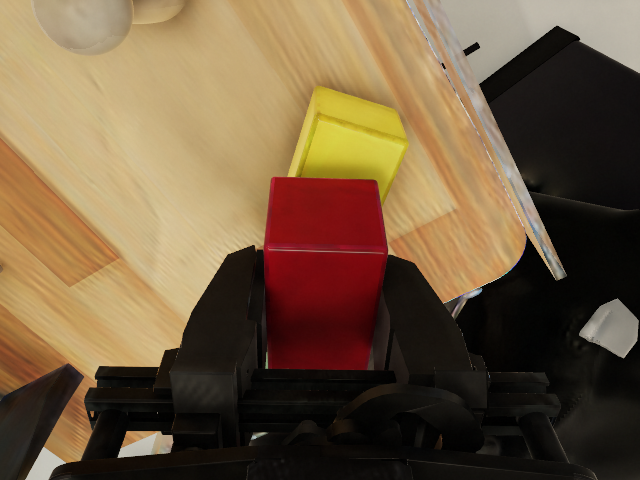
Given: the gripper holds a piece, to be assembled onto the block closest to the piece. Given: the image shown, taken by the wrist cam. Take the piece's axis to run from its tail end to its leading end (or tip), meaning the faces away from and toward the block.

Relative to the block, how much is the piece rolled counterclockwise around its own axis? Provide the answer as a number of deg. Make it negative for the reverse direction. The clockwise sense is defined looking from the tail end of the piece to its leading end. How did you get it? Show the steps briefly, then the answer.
Across its leading end, its midline runs from x=272, y=254 to x=366, y=257
Matched to the block, that would run from x=273, y=245 to x=364, y=265
So it's rolled about 15° counterclockwise
Answer: 15
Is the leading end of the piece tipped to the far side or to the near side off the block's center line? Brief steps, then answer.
If it were straight, the piece would be seen about 34° from end-on
It's seen about 43° from end-on
Its tail end leans 43 - 34 = 9° to the far side, so its leading end points to the near side
Answer: Near side
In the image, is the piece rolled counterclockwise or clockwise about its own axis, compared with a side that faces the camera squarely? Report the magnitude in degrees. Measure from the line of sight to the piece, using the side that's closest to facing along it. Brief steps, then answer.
Across its leading end, its midline runs from x=272, y=254 to x=366, y=257
Square to the camera, that would run from x=272, y=256 to x=367, y=255
So it's rolled about 3° clockwise
Answer: 3° clockwise
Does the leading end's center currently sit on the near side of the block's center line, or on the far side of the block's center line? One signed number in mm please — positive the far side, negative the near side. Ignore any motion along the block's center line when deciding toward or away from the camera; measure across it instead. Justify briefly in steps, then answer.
Leading end at x=319, y=255, block at x=331, y=216
Gap along the axis ≈ 7.2 mm
Pushed straight on, it lands at x=319, y=243
Its miss has a component of 26.6 px to the far side
Scale that way ≈ 2.67 px/mm
Offset = 26.6 / 2.67 = 10.0 mm
Answer: 10.0
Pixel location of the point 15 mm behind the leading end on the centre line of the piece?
x=320, y=291
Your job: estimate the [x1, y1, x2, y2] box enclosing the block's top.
[262, 113, 411, 299]
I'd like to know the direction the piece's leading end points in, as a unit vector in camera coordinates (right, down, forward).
[-0.01, -0.66, 0.75]
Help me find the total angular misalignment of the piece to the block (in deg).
9
